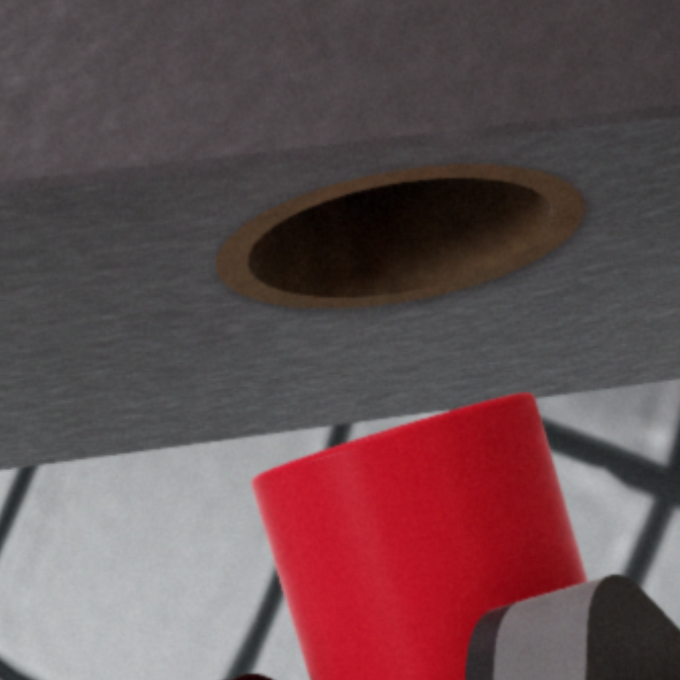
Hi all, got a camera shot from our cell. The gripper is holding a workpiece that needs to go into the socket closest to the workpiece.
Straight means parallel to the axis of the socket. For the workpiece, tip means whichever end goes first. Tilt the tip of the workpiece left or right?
Right
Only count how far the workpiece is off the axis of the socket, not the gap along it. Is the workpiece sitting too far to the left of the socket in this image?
Yes
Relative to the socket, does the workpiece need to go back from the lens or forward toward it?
Back from the lens, 10.2 mm.
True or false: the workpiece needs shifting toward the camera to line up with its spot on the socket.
False
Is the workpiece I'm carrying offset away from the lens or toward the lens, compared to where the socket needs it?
It's offset toward the lens.
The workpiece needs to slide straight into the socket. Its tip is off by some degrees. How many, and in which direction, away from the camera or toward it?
13 degrees, toward the camera.
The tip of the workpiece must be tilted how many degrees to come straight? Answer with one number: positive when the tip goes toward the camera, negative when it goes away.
-13°
